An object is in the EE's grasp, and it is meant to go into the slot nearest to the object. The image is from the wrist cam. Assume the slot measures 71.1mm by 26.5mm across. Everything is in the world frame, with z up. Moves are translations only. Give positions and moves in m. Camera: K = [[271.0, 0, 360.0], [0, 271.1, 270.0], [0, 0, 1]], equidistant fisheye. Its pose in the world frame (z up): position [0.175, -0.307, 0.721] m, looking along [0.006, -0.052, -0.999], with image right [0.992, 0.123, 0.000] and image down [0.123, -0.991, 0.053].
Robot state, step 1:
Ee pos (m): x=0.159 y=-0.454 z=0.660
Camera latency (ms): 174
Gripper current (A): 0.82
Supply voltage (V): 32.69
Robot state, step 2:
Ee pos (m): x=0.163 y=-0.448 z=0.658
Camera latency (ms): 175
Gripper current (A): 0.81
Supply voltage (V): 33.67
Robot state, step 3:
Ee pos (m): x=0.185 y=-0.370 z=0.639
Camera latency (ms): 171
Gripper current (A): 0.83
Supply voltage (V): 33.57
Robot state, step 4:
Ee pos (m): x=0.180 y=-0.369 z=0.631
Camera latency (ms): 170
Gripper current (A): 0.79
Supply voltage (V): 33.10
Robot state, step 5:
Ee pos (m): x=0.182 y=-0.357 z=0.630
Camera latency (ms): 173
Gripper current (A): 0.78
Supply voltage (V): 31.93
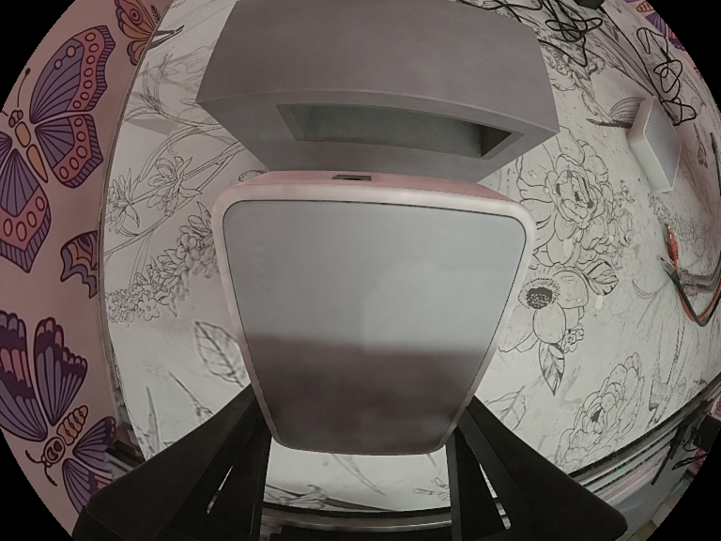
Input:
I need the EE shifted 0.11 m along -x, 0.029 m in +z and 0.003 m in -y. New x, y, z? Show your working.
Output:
Now at x=0.182 y=-0.357 z=0.630
Move by x=-0.110 y=-0.003 z=0.029
x: 0.182 - 0.110 = 0.072
y: -0.357 - 0.003 = -0.360
z: 0.630 + 0.029 = 0.659
Final answer: x=0.072 y=-0.360 z=0.659

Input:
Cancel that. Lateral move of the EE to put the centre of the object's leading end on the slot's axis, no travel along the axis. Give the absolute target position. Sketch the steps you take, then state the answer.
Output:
Now at x=0.182 y=-0.357 z=0.630
Move by x=0.008 y=0.000 z=-0.031
x: 0.182 + 0.008 = 0.190
y: -0.357 + 0.000 = -0.357
z: 0.630 - 0.031 = 0.599
Final answer: x=0.190 y=-0.357 z=0.599

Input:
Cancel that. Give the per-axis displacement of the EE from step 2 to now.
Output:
x=0.019 y=0.091 z=-0.028

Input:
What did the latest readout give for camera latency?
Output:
173 ms
